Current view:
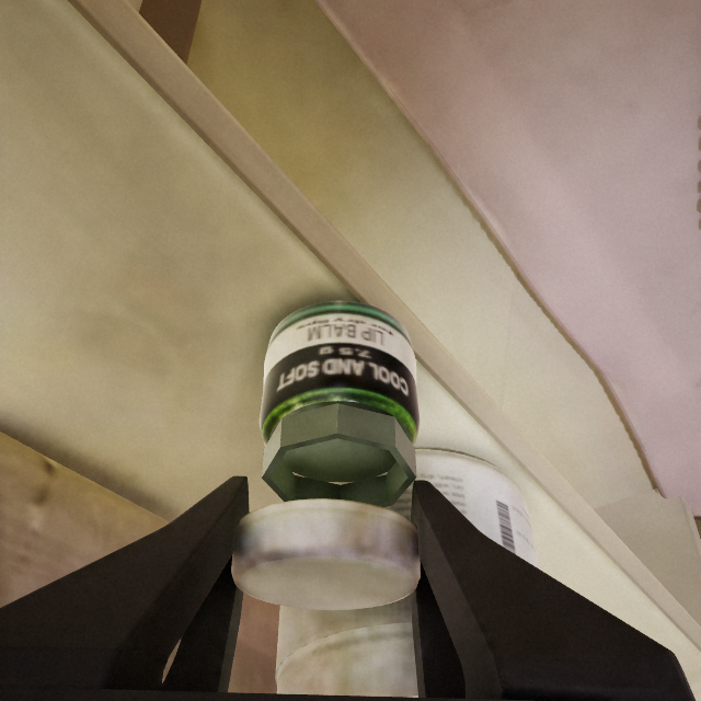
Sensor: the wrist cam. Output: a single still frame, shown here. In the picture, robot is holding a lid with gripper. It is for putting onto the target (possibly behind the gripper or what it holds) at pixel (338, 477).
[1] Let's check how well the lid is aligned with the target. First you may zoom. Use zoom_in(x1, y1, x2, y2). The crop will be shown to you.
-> zoom_in(180, 390, 450, 660)
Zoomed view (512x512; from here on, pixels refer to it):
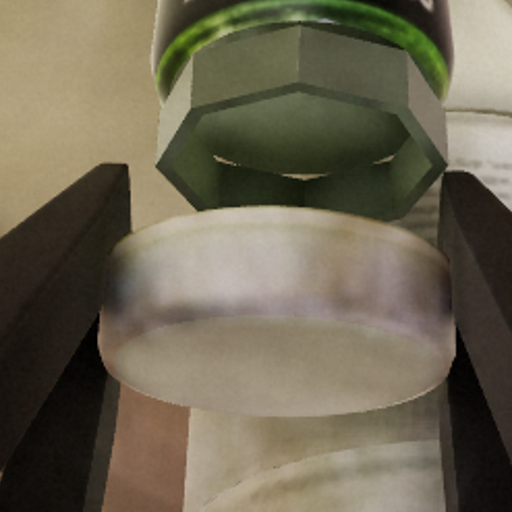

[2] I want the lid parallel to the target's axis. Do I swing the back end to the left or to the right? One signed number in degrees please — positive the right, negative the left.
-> 1

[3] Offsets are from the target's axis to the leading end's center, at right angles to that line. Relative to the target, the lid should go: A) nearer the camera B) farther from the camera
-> A

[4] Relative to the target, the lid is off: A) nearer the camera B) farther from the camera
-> B

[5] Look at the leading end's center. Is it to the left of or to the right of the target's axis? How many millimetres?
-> Left, 1.9 mm

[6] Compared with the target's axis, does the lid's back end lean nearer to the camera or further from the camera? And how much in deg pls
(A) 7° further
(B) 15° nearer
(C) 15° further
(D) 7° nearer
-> A

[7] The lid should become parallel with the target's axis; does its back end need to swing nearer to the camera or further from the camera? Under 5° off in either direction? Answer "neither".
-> Nearer

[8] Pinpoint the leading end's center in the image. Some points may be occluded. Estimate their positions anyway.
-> (279, 272)

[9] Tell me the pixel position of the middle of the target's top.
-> (301, 166)

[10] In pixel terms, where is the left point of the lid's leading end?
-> (103, 268)

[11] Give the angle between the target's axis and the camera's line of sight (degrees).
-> 58°

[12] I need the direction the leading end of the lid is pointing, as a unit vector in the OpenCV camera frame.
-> [0.02, -0.84, 0.54]

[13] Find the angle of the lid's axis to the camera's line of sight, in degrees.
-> 69°

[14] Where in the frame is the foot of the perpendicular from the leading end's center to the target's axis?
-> (300, 242)

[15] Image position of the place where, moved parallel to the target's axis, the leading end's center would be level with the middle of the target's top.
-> (281, 197)

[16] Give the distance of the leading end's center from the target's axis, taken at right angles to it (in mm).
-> 6.0 mm
